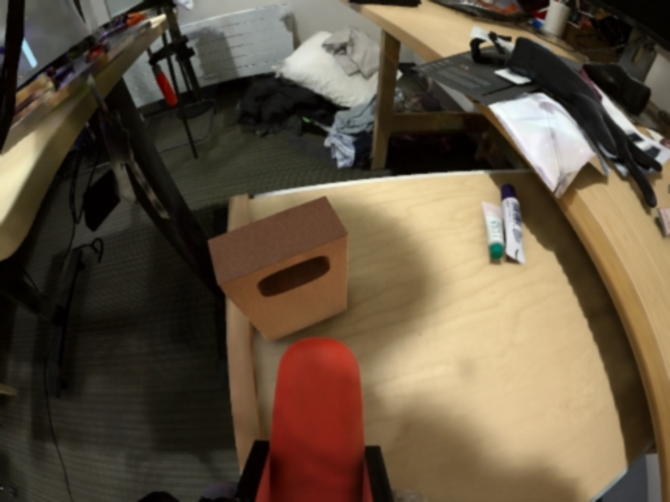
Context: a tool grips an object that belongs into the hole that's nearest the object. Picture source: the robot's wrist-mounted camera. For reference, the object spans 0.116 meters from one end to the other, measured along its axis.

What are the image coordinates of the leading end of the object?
[320, 338]
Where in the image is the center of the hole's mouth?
[294, 277]
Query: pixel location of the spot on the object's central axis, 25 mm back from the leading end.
[318, 395]
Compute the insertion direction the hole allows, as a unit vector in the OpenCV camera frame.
[-0.41, -0.77, 0.49]
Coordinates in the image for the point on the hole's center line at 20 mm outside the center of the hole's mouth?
[311, 315]
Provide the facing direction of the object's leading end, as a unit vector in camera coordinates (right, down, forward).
[0.02, -0.92, 0.40]
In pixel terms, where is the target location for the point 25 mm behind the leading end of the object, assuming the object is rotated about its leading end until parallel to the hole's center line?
[344, 390]
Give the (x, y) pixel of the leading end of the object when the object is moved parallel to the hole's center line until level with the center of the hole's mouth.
[295, 281]
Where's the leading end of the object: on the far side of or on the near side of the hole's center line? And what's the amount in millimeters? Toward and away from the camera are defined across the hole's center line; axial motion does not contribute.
far side, 4.6 mm
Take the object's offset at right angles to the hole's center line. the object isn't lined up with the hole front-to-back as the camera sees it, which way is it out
back, away from the camera
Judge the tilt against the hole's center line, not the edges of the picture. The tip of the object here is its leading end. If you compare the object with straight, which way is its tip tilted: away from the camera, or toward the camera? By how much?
Toward the camera, 8 degrees
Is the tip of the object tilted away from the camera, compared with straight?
No
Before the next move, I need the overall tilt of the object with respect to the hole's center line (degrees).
27 degrees
